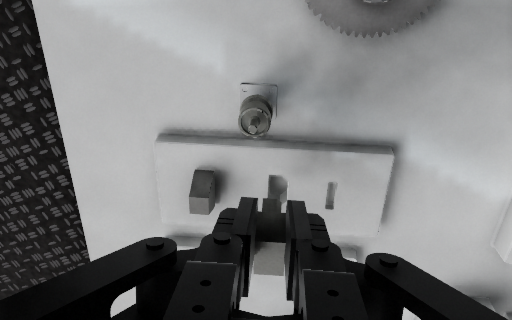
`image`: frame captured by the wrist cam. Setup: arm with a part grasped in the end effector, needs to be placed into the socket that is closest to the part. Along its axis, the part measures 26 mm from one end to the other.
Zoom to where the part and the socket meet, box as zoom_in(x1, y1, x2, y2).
zoom_in(210, 130, 360, 280)
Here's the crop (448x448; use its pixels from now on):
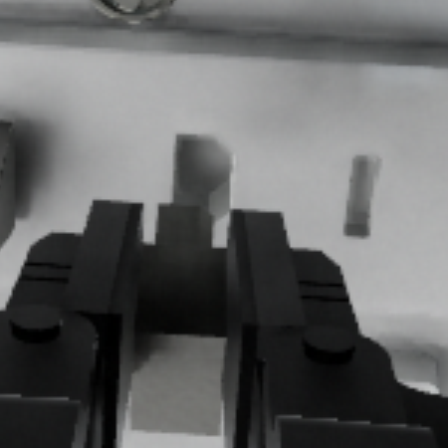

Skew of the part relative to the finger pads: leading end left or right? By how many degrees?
0 degrees

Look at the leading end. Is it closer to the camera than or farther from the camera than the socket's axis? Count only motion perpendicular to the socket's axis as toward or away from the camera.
closer

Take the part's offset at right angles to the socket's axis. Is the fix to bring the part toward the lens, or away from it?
Away from the lens, 5 mm.

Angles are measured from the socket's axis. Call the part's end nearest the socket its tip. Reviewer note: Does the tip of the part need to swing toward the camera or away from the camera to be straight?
The tip needs to swing 11° away from the camera.

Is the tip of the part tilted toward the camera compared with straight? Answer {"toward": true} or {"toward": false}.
{"toward": true}

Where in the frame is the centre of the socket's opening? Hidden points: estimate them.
(203, 183)

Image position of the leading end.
(184, 244)

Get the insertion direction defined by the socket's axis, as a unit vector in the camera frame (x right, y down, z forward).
[0.07, -0.47, 0.88]

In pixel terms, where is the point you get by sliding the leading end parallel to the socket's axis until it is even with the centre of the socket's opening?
(190, 155)

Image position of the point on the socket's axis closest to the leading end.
(198, 274)
